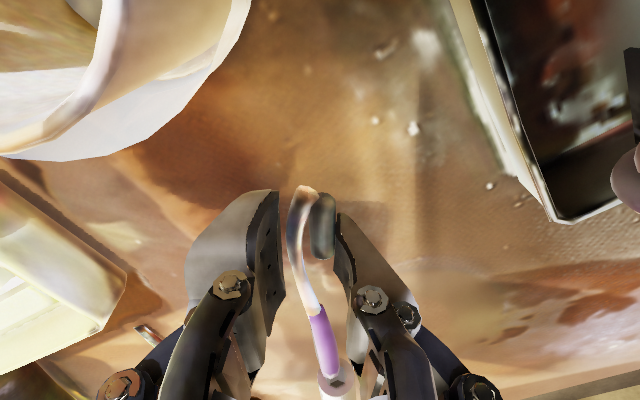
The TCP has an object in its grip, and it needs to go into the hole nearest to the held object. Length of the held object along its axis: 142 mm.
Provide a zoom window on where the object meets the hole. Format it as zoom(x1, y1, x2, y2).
zoom(270, 300, 370, 400)
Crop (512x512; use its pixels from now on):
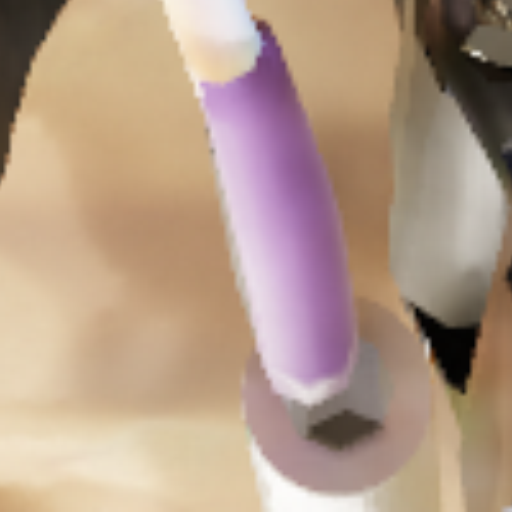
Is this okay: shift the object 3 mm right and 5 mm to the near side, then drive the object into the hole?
Yes. It's already straight, so go ahead.
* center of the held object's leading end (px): (309,352)
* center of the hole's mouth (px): (337,389)
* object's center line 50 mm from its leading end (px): (271,126)
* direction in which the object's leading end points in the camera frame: [0.10, 0.82, 0.56]
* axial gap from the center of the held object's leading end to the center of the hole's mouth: 1 mm
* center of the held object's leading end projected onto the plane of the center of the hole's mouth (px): (310,355)
